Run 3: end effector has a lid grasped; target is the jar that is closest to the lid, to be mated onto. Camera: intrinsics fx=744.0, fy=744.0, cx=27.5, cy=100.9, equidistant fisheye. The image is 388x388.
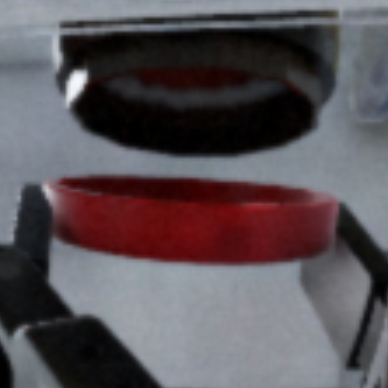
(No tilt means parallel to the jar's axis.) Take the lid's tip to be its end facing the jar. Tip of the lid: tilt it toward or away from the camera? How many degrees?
Away, 20°
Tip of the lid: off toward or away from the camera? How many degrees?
Toward, 20°
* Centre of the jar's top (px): (194, 119)
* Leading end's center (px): (191, 188)
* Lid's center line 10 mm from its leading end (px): (188, 234)
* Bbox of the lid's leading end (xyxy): [44, 175, 338, 206]
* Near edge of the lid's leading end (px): (190, 204)
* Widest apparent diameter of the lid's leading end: 295 px
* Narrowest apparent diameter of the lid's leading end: 26 px
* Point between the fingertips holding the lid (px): (179, 224)
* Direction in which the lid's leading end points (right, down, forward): [0.05, -1.00, 0.02]
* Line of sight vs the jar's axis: 69 degrees
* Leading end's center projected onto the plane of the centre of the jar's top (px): (195, 120)
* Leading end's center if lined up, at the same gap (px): (191, 187)
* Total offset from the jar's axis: 0.6 mm
